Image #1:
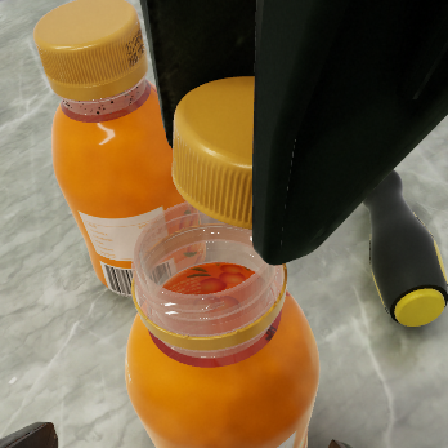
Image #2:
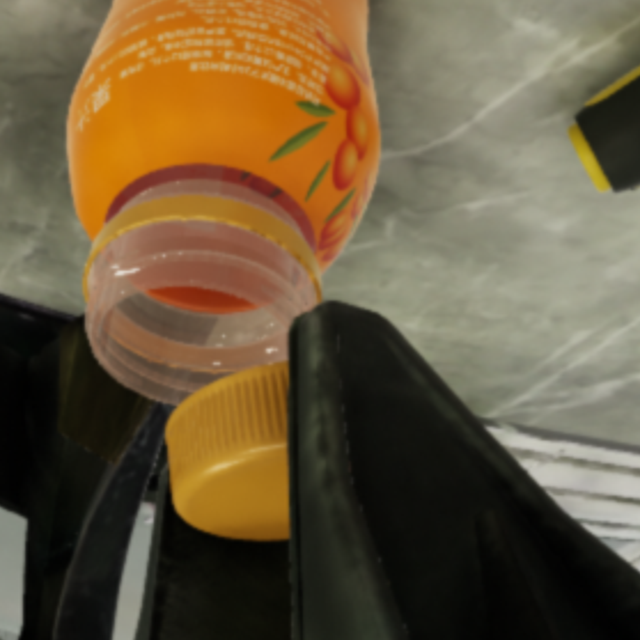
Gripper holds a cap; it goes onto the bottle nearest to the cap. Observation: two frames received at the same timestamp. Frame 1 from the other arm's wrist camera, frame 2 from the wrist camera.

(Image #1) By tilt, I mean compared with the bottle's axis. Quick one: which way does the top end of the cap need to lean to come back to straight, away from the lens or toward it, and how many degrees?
Toward the lens, 5°
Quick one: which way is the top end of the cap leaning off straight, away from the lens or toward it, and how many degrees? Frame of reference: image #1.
Away from the lens, 5°
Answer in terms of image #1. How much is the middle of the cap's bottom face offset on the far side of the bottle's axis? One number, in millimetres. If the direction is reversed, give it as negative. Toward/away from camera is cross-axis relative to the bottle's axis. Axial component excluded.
9.4
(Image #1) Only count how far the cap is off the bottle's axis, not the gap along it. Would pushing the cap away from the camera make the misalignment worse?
Yes
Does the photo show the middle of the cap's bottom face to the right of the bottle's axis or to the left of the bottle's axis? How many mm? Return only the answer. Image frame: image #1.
14.4 mm right
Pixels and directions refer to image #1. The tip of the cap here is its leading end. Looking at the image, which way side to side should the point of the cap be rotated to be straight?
Right
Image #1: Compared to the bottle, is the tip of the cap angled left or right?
Left.
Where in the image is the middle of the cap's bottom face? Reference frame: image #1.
(260, 177)
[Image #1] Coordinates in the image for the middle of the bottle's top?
(203, 244)
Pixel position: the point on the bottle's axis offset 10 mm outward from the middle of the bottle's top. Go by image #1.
(198, 208)
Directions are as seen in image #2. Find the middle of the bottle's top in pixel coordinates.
(194, 351)
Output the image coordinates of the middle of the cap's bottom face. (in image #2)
(294, 423)
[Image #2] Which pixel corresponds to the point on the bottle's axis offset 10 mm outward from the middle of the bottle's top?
(187, 403)
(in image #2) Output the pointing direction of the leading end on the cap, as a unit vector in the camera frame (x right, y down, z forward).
[-0.13, -0.70, 0.70]
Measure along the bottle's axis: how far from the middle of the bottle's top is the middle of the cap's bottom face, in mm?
9.3 mm
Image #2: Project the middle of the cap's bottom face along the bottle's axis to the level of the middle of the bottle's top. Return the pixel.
(296, 375)
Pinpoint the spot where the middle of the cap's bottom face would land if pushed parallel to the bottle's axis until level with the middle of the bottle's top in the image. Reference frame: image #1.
(260, 211)
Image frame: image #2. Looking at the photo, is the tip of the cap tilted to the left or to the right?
To the left.
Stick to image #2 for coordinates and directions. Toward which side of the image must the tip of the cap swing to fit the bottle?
Right
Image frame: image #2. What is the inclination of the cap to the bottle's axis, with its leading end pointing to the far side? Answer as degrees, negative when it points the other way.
-5
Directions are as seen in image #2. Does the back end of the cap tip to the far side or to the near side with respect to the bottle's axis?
far side
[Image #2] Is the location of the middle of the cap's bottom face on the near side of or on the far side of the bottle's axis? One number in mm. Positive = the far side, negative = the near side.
4.4
